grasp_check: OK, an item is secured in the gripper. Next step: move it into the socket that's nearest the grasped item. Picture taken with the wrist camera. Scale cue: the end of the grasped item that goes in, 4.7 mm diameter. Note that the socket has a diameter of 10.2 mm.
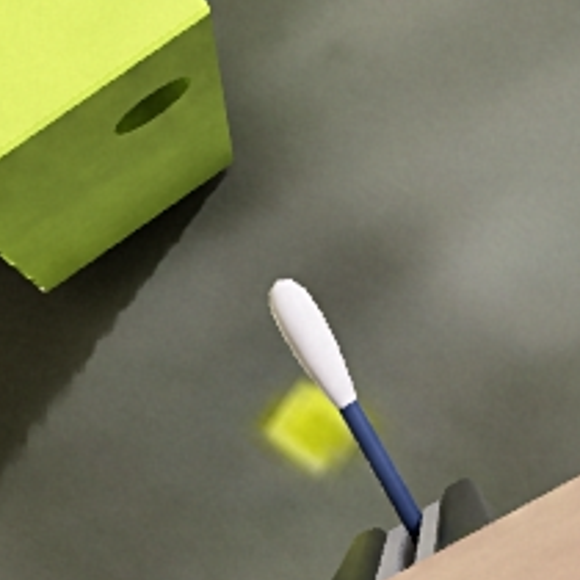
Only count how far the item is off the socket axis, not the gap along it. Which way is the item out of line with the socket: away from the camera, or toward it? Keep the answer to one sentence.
It is out of line toward the camera.
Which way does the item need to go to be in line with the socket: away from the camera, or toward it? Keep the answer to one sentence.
It needs to go away from the camera.
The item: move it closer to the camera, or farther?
Farther
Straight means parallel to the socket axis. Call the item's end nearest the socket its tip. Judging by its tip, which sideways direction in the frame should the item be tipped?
Left
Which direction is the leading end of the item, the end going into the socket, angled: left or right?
right
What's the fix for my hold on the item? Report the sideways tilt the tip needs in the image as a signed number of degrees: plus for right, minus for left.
-6.2°
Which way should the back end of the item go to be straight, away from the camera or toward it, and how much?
Toward the camera, 5.7 degrees.
